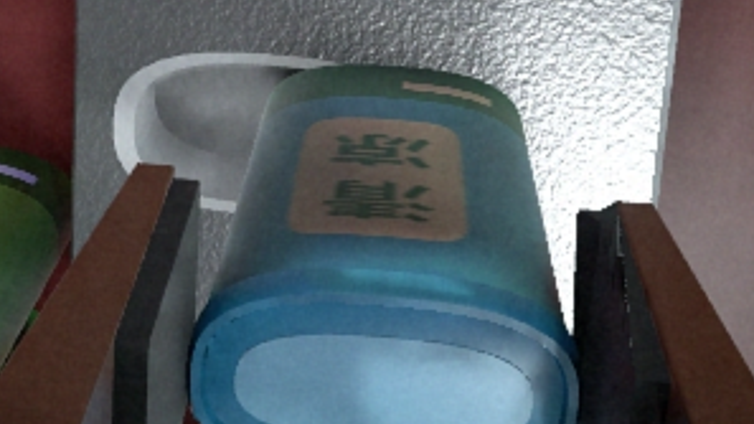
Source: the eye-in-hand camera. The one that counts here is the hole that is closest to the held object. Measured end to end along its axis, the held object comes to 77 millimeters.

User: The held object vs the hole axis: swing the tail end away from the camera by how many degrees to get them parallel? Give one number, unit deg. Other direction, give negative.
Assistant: -1
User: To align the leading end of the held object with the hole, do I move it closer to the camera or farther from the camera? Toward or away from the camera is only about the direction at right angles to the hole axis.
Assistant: farther
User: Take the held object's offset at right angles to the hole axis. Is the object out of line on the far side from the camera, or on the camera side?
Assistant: On the camera side, 4.4 mm.
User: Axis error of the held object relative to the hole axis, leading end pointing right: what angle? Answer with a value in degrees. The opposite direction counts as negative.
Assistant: 0
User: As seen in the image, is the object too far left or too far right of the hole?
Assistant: Too far right
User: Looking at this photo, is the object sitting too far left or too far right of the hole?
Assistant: It's sitting too far right.
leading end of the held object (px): [392, 132]
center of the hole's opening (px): [264, 135]
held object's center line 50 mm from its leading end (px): [386, 276]
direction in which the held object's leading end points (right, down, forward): [0.07, -0.25, 0.97]
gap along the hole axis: 1.7 mm
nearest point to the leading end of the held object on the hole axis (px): [263, 139]
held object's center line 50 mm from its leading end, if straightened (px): [388, 267]
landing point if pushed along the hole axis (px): [392, 128]
